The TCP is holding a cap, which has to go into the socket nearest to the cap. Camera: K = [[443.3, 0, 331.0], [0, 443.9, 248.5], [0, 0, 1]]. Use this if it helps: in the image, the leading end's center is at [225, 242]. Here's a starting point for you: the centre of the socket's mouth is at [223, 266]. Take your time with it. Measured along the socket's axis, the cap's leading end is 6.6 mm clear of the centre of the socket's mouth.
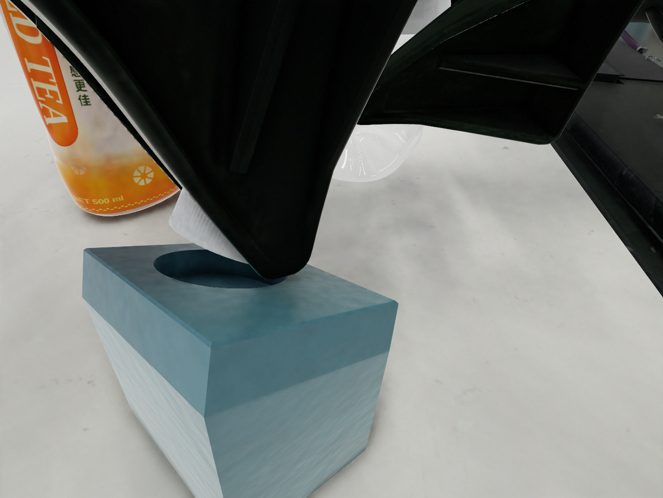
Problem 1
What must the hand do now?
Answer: Swing the cap's tail end 15.7° left, pivoting on its leading end. Then guide it straight in.
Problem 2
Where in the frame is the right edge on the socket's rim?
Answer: [287, 272]
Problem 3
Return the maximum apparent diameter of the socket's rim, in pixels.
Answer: 135 px
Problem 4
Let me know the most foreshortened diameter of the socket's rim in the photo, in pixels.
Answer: 37 px
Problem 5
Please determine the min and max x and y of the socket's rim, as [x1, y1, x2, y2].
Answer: [153, 249, 287, 288]
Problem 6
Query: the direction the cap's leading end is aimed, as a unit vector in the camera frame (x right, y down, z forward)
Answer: [-0.41, 0.90, 0.14]
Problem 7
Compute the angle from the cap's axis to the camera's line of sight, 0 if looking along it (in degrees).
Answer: 77.2°
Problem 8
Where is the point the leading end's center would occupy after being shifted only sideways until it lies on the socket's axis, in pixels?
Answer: [225, 242]
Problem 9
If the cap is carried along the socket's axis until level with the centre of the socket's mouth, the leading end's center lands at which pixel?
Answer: [223, 265]
